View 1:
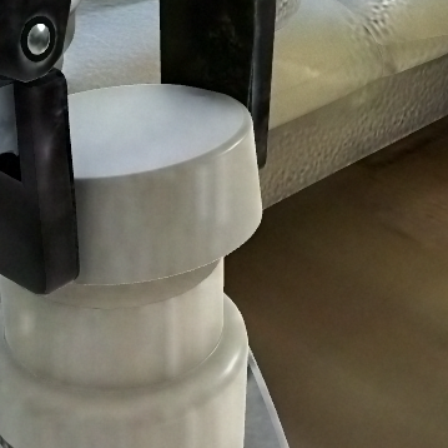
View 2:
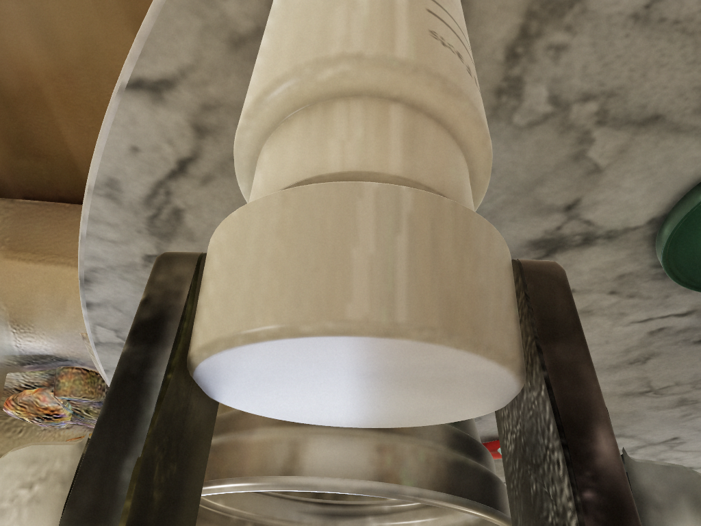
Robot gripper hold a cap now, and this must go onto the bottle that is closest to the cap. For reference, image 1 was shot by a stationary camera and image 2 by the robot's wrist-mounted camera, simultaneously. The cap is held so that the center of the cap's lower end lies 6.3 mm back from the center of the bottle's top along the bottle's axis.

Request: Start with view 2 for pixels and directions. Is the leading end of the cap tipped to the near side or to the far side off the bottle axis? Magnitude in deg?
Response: Near side, 10°
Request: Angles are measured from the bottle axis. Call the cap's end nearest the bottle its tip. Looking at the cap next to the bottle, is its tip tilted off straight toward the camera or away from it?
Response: Its tip is tilted off toward the camera.
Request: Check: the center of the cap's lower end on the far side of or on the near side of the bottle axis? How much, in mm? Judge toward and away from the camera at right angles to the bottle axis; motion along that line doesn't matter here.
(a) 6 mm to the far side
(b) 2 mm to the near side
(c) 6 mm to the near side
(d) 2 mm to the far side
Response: c
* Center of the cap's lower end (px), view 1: (134, 223)
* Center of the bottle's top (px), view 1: (111, 241)
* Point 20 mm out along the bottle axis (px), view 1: (108, 145)
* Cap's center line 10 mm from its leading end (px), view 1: (126, 172)
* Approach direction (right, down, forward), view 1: [-0.07, 0.85, 0.52]
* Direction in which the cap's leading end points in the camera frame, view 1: [0.07, 0.90, 0.43]
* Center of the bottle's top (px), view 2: (360, 265)
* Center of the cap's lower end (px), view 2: (359, 274)
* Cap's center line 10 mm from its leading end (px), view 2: (357, 335)
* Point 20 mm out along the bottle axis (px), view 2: (357, 371)
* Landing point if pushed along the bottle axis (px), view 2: (360, 243)
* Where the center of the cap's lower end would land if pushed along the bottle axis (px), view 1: (134, 252)
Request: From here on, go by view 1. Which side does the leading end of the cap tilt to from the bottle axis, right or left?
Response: Right
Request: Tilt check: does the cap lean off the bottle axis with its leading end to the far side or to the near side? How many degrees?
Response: Near side, 7°
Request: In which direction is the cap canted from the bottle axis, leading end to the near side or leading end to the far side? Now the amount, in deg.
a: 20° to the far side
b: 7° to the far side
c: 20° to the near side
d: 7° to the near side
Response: d
